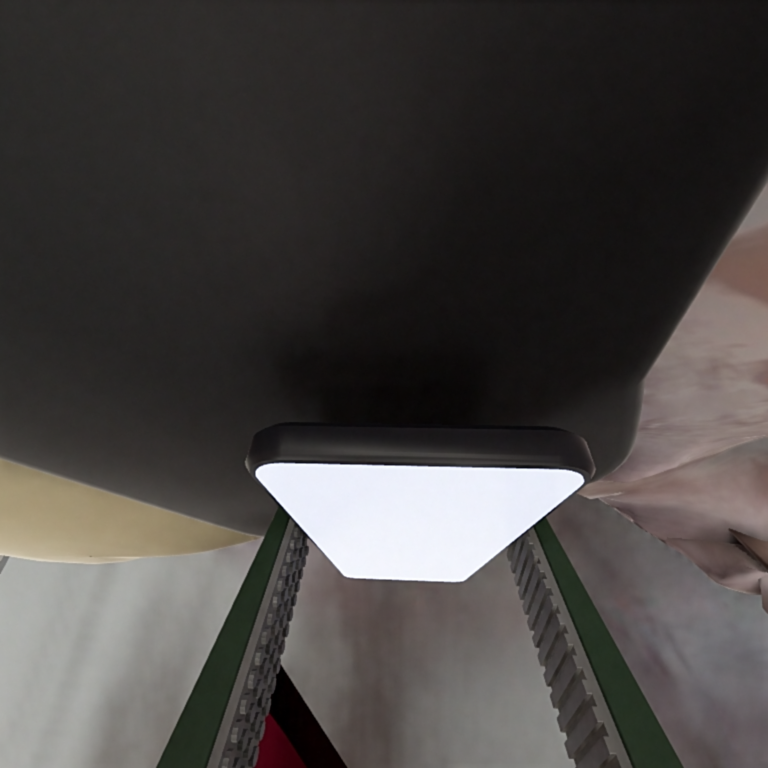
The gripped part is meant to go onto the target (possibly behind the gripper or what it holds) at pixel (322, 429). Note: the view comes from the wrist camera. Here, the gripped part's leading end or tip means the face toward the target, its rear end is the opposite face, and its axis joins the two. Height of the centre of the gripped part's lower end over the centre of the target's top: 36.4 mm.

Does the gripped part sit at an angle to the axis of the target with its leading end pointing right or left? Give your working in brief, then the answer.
Leading end at (406,527)
10 mm back along its center line: (407,555)
If it were straight, that would be at (408,555)
The difference has a component of 1.5 px left
At about 2.68 px/mm, that's 1.5 / 2.68 = 0.6 mm
Its rear end leans asin(0.6 / 10) = 3° that way, so its leading end points right
Final answer: right
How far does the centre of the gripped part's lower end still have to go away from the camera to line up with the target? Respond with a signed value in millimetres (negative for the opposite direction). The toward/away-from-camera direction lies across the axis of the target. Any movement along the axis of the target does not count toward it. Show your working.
Leading end at (406,527), target at (322,429)
Gap along the axis ≈ 36.4 mm
Pushed straight on, it lands at (401,443)
Its miss has a component of 13.5 px away from the camera
Scale that way ≈ 1.13 px/mm
Offset = 13.5 / 1.13 = 11.9 mm
Final answer: -11.9
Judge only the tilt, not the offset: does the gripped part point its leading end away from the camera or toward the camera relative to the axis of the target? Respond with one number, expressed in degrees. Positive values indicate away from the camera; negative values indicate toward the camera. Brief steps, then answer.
Leading end at (406,527)
10 mm back along its center line: (407,555)
If it were straight, that would be at (408,555)
The difference has a component of 0.2 px away from the camera
At about 0.66 px/mm, that's 0.2 / 0.66 = 0.3 mm
Its rear end leans asin(0.3 / 10) = 2° that way, so its leading end points toward the camera
Final answer: -2
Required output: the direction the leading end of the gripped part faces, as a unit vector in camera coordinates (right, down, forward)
[0.04, -0.80, 0.60]
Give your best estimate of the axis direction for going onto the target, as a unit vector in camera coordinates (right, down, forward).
[-0.02, -0.78, 0.62]
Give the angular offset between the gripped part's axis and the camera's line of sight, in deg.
76°
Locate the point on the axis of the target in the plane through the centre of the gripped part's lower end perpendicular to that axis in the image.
(313,518)
